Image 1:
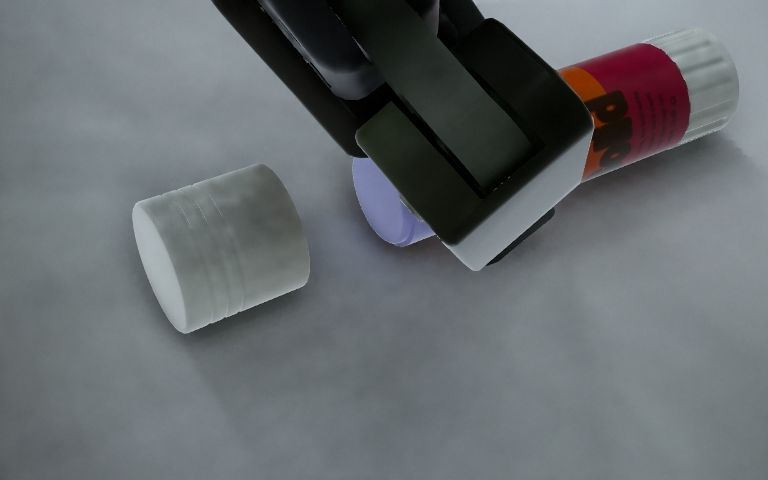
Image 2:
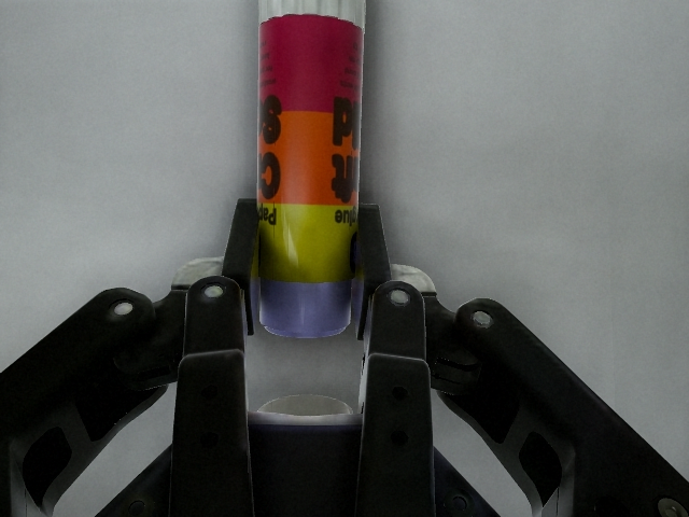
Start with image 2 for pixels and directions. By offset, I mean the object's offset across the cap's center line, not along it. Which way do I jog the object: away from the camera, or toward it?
toward
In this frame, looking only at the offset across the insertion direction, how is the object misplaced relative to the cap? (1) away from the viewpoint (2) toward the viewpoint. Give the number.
1
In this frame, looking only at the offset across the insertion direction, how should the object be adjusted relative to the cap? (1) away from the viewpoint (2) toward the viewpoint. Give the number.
2
